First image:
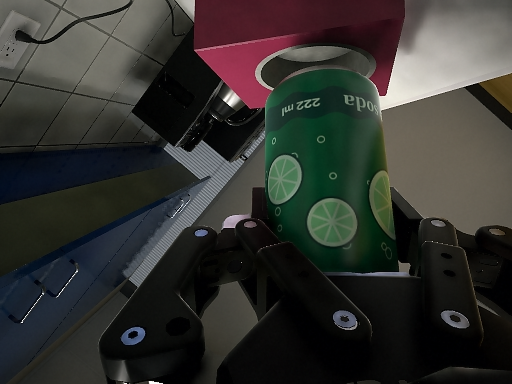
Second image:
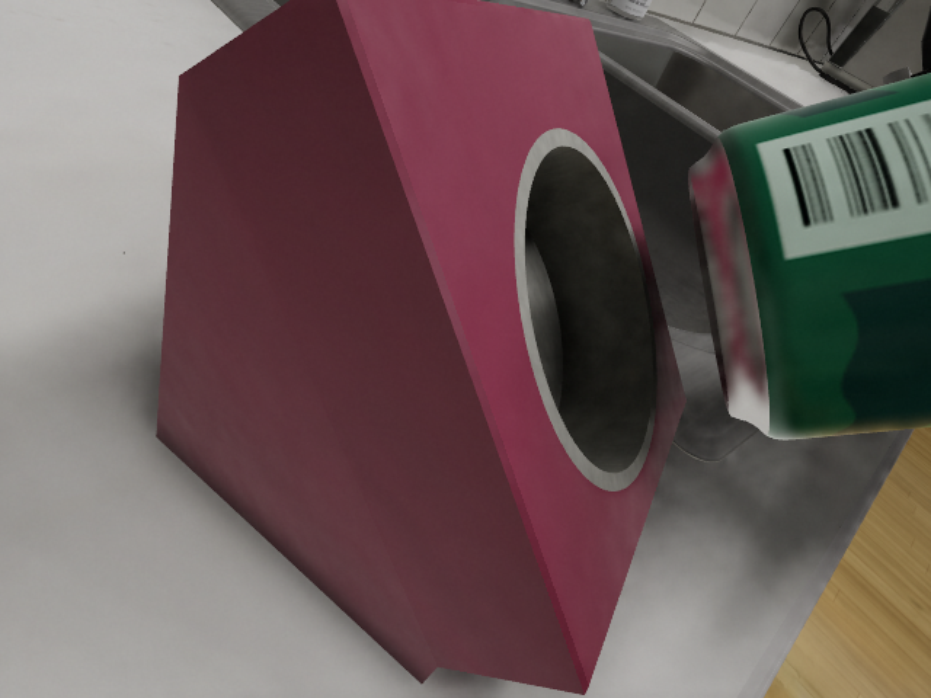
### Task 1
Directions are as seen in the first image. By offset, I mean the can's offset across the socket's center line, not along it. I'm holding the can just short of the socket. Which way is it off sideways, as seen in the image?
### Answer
Right.
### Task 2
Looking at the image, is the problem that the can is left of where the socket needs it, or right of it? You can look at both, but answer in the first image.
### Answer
It's right of it.
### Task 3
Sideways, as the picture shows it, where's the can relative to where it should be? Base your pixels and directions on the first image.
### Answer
Too far right
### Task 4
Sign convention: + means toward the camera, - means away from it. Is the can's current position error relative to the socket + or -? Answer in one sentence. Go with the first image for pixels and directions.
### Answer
The error is +.
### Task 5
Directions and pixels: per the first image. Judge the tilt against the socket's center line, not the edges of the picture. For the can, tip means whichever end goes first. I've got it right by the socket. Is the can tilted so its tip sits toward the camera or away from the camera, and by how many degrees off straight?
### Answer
Tip away from the camera, 12°
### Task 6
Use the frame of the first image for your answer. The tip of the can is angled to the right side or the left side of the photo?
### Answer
It is angled to the left side.
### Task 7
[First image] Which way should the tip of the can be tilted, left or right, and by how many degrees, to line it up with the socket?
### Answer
Right, 2 degrees
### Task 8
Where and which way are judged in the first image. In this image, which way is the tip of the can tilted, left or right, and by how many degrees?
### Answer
Left, 2 degrees
